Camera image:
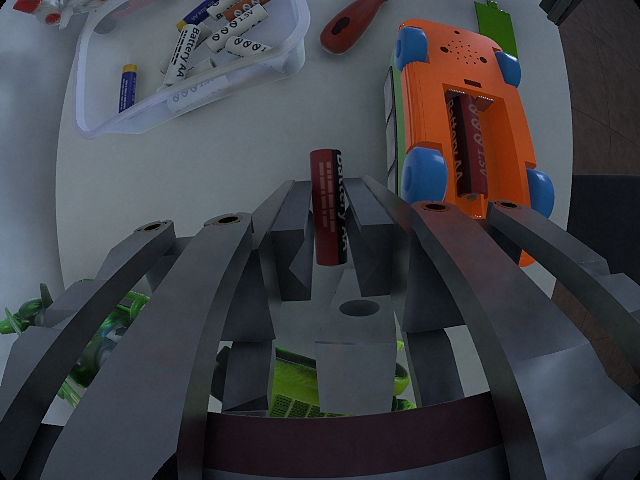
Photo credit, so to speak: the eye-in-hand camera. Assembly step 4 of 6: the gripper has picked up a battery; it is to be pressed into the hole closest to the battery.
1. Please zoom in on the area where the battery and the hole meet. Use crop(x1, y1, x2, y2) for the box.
crop(170, 130, 410, 370)
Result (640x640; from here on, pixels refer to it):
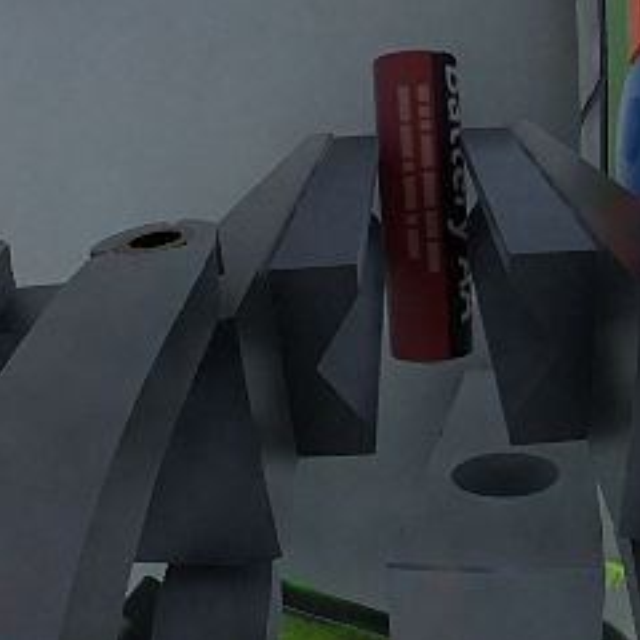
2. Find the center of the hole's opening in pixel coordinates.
(505, 473)
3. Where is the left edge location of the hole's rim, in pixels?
(451, 475)
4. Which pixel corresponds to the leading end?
(432, 361)
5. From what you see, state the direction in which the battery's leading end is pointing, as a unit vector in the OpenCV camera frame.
[0.06, 0.99, 0.10]
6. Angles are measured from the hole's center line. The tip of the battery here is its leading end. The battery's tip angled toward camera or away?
toward
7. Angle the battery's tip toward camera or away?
away
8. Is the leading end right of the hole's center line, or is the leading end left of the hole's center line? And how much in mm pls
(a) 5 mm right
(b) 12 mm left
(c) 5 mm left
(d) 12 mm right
b
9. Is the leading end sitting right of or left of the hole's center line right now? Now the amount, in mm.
Left, 12 mm
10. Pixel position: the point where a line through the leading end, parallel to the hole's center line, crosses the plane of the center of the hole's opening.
(438, 476)
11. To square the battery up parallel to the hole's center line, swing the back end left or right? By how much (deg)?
0°
